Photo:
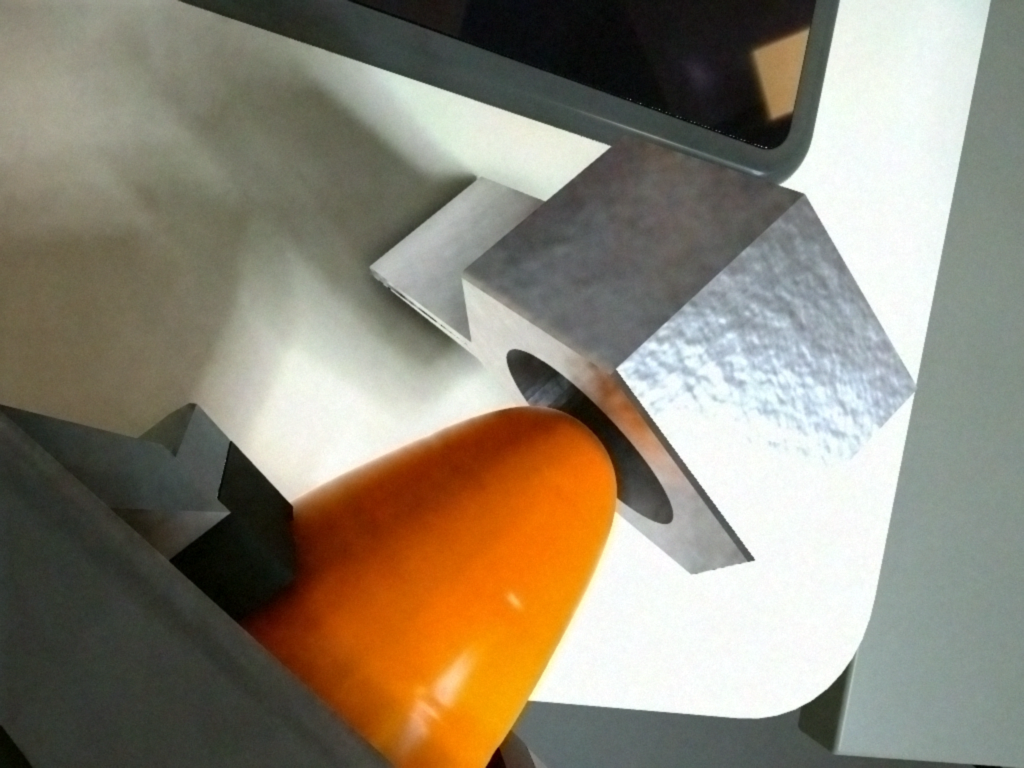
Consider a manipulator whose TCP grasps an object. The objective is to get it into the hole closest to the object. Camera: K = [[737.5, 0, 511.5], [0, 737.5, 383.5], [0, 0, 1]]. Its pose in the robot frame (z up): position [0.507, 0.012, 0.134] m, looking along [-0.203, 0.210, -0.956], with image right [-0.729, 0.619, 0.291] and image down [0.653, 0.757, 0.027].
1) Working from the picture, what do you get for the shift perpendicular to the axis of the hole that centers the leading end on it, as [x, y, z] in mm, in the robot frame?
[0.0, 2.4, -7.5]

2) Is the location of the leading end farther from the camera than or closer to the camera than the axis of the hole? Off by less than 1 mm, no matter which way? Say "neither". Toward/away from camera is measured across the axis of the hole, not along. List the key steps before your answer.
Leading end at [591, 434], hole at [585, 437]
Gap along the axis ≈ 1.0 mm
Pushed straight in, it lands at [598, 428]
Its miss has a component of 15.5 px closer to the camera
Scale that way ≈ 1.96 px/mm
Offset = 15.5 / 1.96 = 7.9 mm
So: closer

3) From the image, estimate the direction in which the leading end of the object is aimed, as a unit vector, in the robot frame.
[-1.00, 0.00, 0.02]

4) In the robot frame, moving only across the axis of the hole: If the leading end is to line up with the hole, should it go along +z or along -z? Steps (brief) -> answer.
Move down in the image ≈ -0.2 mm, along [0.00, 0.94, 0.33]
Move farther from the camera ≈ 7.9 mm, along [0.00, 0.33, -0.94]
z: -0.2 × 0.33 + 7.9 × -0.94 = -7.5 mm
So: -z

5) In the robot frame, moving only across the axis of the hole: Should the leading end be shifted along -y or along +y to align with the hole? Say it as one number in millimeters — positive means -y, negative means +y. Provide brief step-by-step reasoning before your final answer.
Move down in the image ≈ -0.2 mm, along [0.00, 0.94, 0.33]
Move farther from the camera ≈ 7.9 mm, along [0.00, 0.33, -0.94]
y: -0.2 × 0.94 + 7.9 × 0.33 = 2.4 mm
So: -2.4

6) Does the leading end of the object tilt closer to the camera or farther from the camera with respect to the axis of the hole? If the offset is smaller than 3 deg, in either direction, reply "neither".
neither

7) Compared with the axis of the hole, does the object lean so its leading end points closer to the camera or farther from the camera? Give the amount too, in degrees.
closer, 1 deg
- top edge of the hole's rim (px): [506, 354]
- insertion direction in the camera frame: [0.73, -0.65, 0.20]
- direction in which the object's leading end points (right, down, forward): [0.74, -0.65, 0.18]
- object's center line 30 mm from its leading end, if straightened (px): [392, 622]
